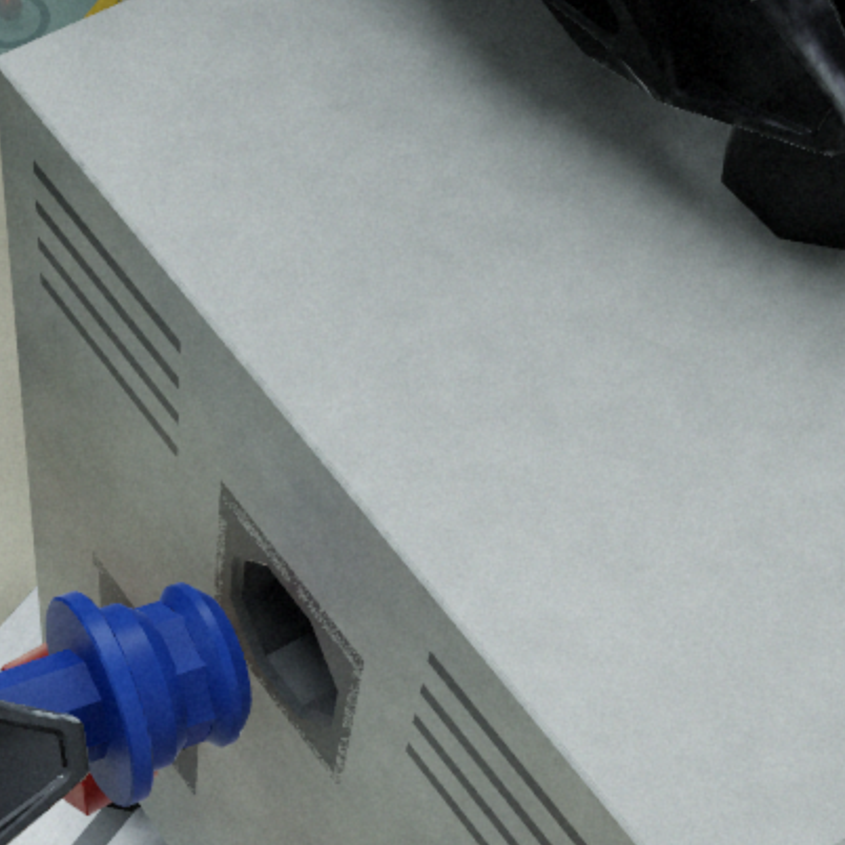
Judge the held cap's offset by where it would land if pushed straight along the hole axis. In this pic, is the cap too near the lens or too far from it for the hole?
Too near
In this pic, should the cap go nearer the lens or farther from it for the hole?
Farther
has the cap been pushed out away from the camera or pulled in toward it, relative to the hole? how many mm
pulled in toward the camera, 9 mm
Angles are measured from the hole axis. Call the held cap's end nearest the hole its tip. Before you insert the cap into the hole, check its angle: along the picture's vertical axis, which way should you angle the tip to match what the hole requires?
Up
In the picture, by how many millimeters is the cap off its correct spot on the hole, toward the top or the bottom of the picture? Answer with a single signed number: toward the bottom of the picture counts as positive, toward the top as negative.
-2 mm
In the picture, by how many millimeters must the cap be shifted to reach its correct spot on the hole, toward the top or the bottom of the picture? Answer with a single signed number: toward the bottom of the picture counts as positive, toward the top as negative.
+2 mm
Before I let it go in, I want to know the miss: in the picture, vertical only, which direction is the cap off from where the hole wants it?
Up
